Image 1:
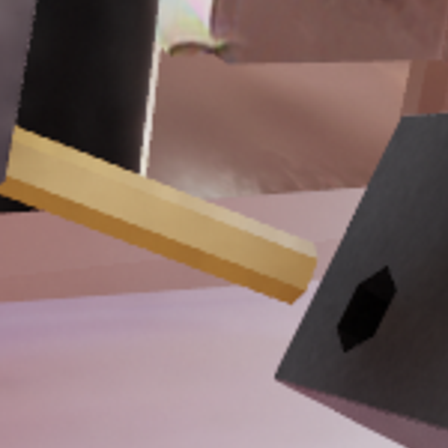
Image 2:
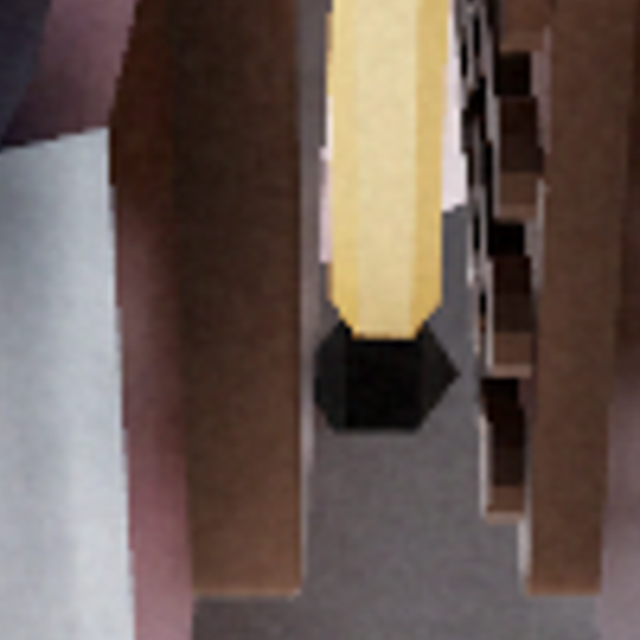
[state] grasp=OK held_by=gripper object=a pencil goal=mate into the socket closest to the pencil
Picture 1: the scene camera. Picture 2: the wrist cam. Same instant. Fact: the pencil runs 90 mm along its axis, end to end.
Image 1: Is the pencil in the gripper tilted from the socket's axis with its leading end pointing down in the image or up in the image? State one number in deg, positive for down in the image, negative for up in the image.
-7
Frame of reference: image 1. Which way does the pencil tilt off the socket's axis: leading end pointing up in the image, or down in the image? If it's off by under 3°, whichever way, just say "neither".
up
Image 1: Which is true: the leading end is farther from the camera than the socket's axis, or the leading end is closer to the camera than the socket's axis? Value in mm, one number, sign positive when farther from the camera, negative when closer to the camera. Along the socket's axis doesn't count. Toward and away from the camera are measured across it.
0.5
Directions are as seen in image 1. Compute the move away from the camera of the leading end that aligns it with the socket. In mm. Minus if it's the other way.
-0.5
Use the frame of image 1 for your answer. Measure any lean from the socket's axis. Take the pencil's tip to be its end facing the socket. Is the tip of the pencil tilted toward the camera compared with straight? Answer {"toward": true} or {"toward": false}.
{"toward": true}
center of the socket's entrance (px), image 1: (365, 309)
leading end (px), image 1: (302, 274)
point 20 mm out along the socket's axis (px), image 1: (196, 216)
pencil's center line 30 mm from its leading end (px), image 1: (17, 164)
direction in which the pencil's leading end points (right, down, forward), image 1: [0.92, 0.33, 0.21]
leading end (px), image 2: (385, 300)
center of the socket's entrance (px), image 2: (378, 373)
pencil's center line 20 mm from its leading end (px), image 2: (387, 41)
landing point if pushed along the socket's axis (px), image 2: (385, 371)
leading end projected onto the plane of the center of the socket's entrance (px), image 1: (364, 308)
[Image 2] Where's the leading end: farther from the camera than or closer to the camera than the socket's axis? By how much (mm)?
farther, 0.1 mm
